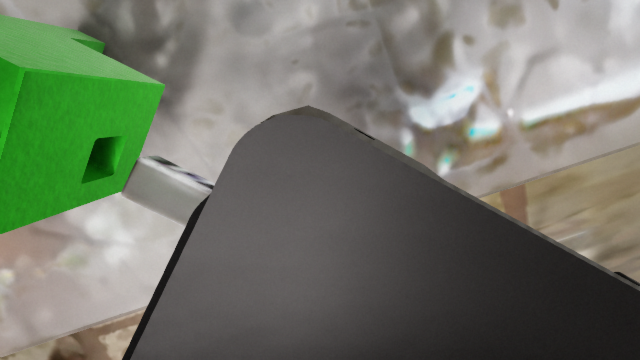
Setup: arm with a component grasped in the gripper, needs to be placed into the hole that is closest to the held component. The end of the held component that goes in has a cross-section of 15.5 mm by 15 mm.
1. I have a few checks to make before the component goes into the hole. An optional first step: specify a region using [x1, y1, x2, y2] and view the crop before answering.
[30, 70, 220, 260]
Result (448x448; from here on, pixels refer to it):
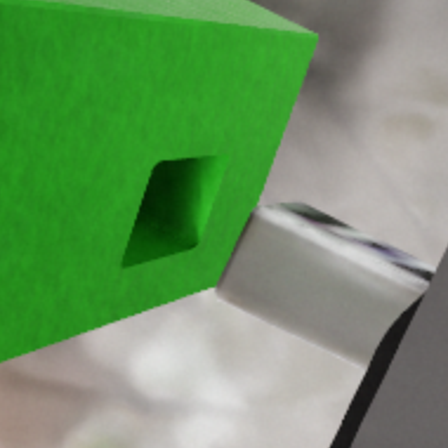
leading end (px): [254, 244]
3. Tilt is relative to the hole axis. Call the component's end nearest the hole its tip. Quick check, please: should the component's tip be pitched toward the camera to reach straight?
No
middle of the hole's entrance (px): [178, 208]
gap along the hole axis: 13.7 mm
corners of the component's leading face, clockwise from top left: [253, 202], [295, 196], [255, 282], [208, 298]
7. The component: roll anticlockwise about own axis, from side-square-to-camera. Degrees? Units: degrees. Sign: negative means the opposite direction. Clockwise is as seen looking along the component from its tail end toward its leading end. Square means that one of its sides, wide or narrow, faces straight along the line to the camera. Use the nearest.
16
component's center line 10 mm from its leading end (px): [318, 275]
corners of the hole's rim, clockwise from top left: [155, 161], [231, 152], [197, 247], [118, 269]
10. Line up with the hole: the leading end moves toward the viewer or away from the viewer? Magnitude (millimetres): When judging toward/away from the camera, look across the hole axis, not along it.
away, 2.8 mm
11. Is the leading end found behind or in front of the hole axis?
in front
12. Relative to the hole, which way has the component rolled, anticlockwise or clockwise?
clockwise
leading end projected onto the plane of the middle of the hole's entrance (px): [169, 202]
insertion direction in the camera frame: [-0.90, -0.44, 0.00]
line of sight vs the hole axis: 62°
